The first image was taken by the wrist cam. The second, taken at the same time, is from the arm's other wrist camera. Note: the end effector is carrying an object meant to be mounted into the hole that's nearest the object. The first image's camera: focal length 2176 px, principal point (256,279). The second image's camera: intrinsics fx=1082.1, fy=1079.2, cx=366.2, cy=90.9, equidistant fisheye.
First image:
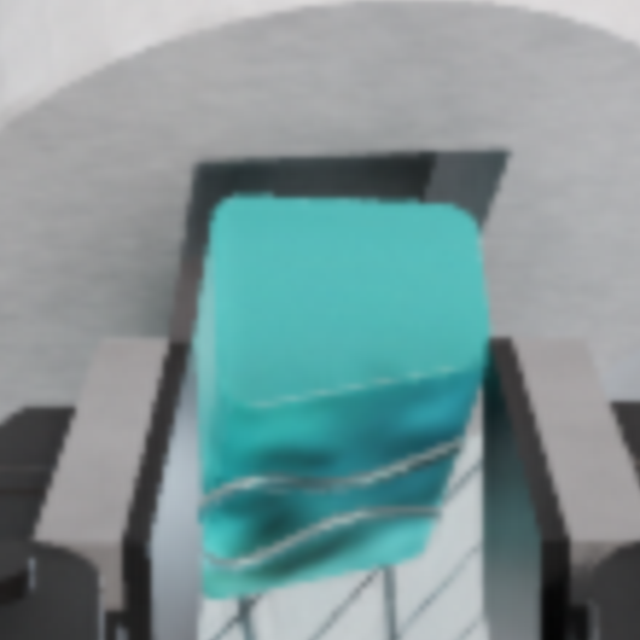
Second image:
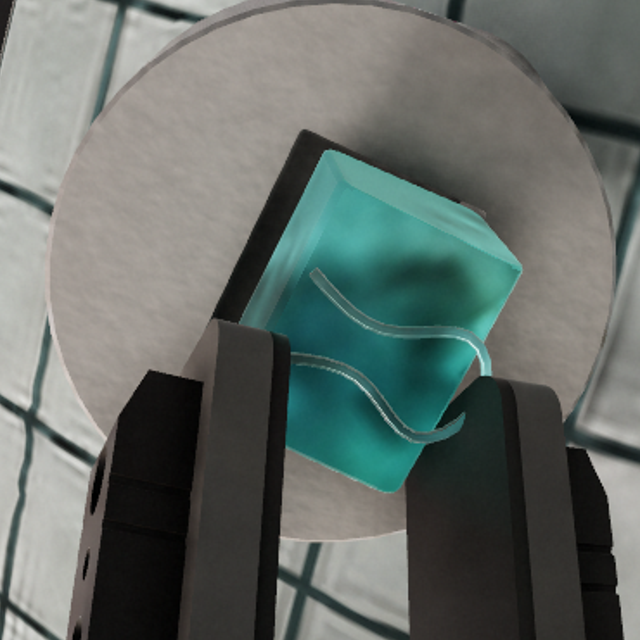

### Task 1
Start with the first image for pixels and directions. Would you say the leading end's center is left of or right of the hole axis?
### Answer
Left
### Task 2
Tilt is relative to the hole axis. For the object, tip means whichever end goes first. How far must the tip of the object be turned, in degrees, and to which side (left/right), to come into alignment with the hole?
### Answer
5 degrees, left
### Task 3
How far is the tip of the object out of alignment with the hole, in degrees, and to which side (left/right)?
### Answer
5 degrees, right
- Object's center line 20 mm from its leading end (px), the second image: (379,364)
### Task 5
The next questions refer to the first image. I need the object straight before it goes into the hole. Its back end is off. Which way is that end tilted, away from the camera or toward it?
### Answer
Toward the camera.
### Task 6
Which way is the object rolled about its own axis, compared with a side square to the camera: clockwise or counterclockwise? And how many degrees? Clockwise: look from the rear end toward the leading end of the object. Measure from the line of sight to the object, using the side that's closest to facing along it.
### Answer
Clockwise, 10°
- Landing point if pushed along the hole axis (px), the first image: (317,287)
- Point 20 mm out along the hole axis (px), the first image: (365,498)
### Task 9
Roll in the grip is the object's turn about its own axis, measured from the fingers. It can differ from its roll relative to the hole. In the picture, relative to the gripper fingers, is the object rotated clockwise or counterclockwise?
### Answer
It's rotated clockwise.
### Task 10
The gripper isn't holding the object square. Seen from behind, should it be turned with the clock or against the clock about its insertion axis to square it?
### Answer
It should be turned against the clock.
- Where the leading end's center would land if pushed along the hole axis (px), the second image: (345,281)
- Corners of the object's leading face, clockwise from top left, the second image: (324,144), (477,211), (368,412), (218,357)
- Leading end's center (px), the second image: (347,285)
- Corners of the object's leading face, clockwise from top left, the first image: (214,191), (474,201), (412,407), (183,400)
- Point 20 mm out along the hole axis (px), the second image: (351,354)
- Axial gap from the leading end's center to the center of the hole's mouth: 2 mm
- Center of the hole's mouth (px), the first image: (325,275)
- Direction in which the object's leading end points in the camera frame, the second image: [-0.17, -0.21, 0.96]
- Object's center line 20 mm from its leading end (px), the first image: (334,525)
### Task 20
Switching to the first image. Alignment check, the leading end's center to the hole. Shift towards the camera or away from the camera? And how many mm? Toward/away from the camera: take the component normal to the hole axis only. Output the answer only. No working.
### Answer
Towards, 2 mm
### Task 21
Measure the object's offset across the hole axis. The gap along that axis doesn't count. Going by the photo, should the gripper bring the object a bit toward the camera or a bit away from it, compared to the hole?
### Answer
A bit toward the camera, 2 mm.
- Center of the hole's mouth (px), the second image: (336,292)
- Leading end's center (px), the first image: (320,306)
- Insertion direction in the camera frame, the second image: [-0.10, -0.13, 0.99]
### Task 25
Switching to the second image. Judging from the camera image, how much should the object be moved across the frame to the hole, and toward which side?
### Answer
1 mm toward the left
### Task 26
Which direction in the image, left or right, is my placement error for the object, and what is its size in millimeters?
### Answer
Right, 1 mm
